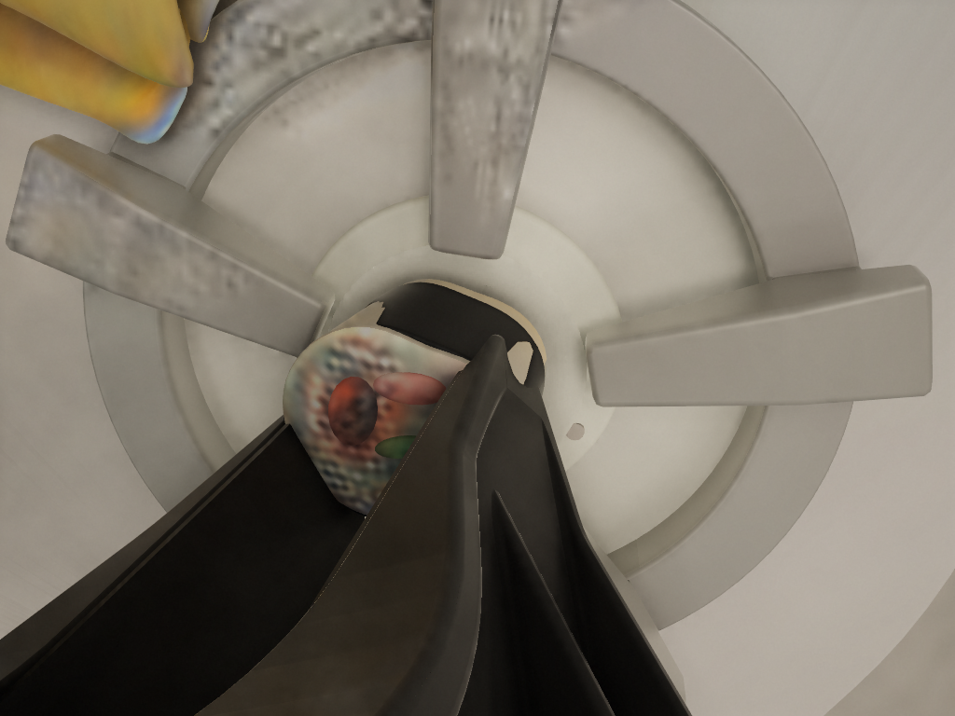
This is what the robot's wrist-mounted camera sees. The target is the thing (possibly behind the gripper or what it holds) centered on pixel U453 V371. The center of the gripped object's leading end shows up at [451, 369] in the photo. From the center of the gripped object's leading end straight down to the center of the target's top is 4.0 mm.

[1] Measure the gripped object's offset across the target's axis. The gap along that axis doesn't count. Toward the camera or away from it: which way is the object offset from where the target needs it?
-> Toward
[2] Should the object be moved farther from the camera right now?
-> Yes
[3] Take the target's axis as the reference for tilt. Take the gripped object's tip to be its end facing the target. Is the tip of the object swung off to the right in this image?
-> Yes.
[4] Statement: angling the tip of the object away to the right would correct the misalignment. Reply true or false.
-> false
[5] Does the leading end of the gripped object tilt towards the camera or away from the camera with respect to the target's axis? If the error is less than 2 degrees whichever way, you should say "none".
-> Towards
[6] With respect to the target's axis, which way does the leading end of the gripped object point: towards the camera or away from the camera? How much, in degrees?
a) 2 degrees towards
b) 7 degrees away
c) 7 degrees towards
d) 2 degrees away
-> c
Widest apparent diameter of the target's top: 263 px
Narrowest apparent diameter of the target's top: 237 px
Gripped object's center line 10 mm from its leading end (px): [436, 403]
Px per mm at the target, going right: 6.1
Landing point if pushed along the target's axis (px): [454, 359]
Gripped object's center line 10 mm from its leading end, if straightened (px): [441, 397]
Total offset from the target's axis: 0.0021 m
